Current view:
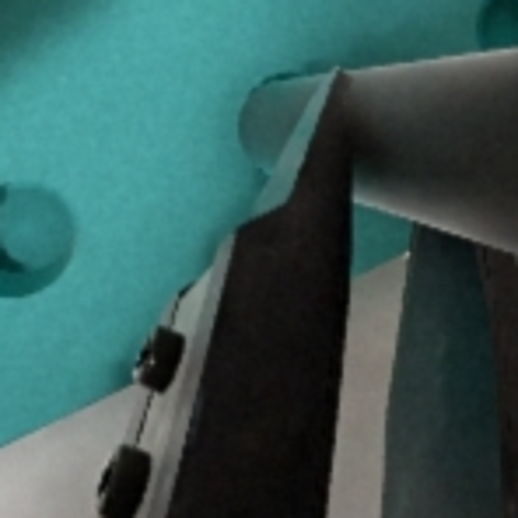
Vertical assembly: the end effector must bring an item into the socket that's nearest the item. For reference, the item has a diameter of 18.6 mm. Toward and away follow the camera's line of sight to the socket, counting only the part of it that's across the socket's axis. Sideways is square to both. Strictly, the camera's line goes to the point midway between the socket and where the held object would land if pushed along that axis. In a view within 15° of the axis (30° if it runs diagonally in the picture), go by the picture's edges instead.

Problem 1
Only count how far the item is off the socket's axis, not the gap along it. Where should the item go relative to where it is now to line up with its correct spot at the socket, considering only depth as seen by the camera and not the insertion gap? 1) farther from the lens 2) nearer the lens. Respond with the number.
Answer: 1

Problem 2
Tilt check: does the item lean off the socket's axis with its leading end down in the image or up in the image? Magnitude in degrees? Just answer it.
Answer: down, 7°

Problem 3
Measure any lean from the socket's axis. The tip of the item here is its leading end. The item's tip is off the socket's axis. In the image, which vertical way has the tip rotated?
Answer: Down
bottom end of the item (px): (282, 127)
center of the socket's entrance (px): (290, 125)
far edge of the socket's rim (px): (333, 151)
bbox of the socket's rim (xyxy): [238, 71, 340, 179]
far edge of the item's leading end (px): (320, 150)
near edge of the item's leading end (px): (243, 103)
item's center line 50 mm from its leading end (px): (374, 135)
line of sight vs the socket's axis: 17°
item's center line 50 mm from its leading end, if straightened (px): (369, 182)
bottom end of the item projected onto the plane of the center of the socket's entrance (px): (275, 123)
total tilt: 8°
